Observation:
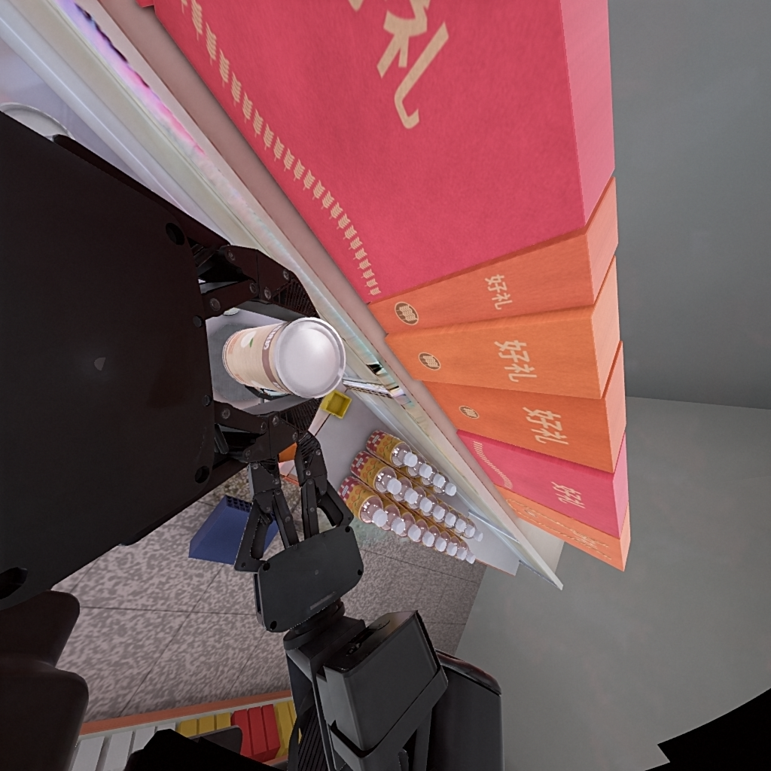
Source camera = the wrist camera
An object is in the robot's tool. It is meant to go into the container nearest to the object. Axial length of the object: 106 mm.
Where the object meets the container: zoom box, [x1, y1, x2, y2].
[130, 200, 370, 440]
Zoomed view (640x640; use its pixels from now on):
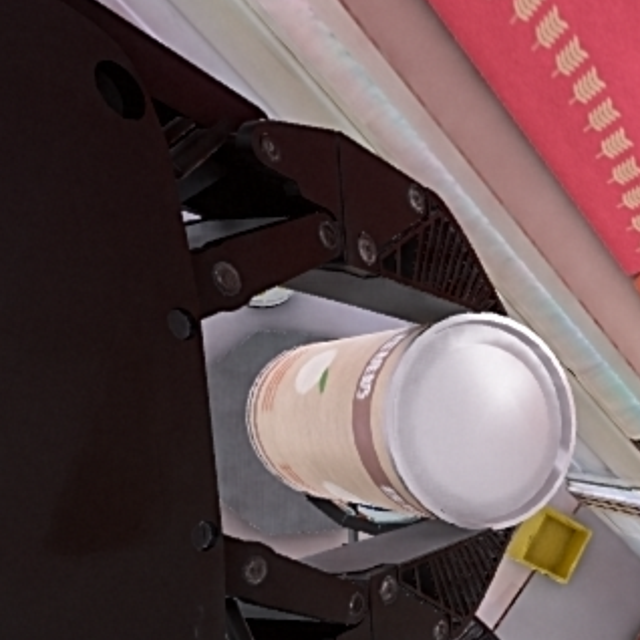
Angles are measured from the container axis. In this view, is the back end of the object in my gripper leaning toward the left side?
No
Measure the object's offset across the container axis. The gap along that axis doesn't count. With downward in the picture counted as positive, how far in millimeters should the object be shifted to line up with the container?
+10.8 mm
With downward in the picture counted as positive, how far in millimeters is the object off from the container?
-10.8 mm
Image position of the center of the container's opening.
[395, 446]
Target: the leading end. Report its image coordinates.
[337, 421]
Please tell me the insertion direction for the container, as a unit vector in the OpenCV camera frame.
[-0.61, -0.10, 0.79]
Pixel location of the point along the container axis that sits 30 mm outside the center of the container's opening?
[412, 449]
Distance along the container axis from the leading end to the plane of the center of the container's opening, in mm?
Can't tell exactly when looking along the axis: roughly 0 to 28 mm. A look from the side would help.
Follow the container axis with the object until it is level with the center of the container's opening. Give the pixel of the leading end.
[334, 421]
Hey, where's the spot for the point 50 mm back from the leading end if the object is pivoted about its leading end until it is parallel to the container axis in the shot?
[361, 421]
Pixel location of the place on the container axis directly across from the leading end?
[399, 447]
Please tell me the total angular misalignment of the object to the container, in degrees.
14 deg
